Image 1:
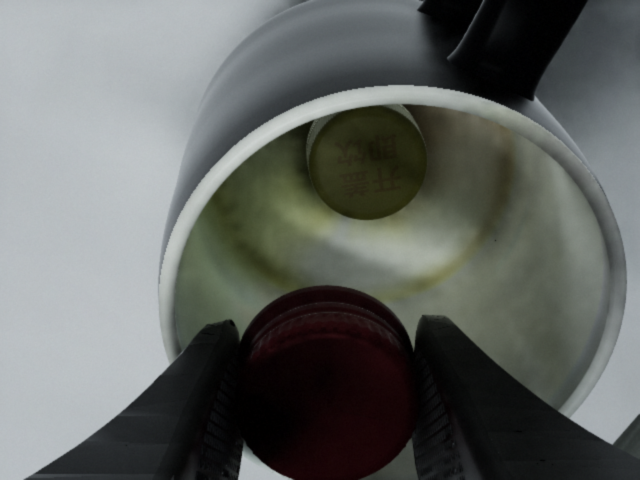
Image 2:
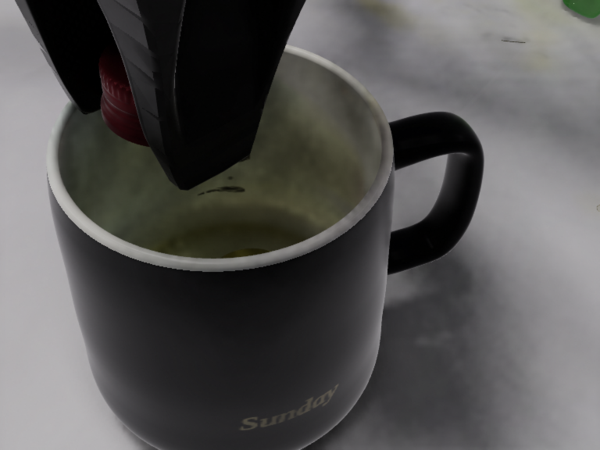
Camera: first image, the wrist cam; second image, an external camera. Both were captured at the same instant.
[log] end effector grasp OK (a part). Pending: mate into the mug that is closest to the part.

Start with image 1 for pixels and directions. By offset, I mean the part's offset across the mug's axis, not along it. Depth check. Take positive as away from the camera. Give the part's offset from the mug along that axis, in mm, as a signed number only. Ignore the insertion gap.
+5.3

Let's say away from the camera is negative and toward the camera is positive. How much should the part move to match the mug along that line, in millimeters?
+5.3 mm

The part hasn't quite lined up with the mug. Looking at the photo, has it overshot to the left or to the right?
It has overshot to the left.

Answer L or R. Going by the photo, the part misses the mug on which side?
L

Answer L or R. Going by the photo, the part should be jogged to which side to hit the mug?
R

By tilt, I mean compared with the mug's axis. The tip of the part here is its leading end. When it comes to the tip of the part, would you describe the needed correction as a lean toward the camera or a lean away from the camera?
Toward
